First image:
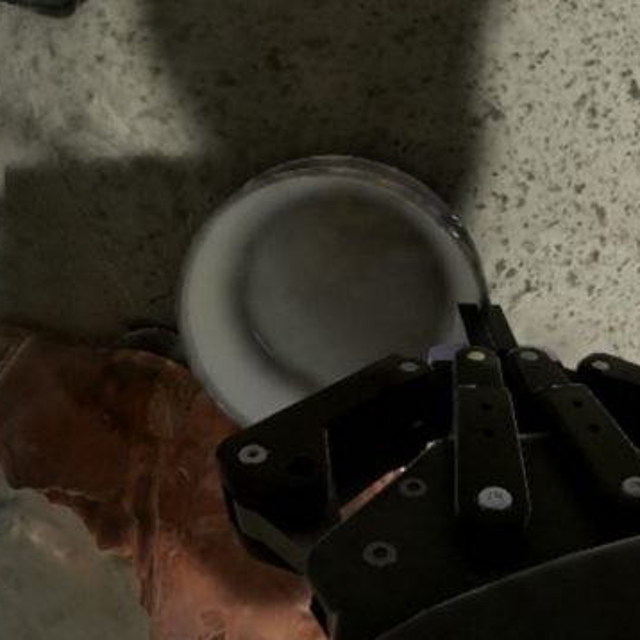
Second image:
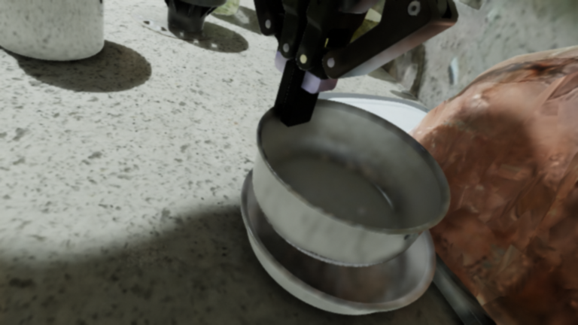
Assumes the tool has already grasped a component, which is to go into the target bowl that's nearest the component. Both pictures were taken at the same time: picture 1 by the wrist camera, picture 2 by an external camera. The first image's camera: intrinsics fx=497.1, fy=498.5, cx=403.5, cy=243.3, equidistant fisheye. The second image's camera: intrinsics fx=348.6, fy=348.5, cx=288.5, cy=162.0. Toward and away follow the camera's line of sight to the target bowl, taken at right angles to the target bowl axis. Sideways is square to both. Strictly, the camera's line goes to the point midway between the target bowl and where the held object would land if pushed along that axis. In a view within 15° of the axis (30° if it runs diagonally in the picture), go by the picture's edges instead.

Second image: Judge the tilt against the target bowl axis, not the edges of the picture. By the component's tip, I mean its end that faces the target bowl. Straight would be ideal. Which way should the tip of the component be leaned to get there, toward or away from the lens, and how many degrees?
Toward the lens, 2°
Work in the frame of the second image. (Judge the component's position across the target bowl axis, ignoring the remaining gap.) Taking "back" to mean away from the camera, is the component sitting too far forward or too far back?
too far forward
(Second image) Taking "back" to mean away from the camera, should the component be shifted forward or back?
back
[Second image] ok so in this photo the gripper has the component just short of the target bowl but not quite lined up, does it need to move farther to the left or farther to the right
farther to the right
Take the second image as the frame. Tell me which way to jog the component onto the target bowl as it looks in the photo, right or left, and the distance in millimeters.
Right, 9 millimeters
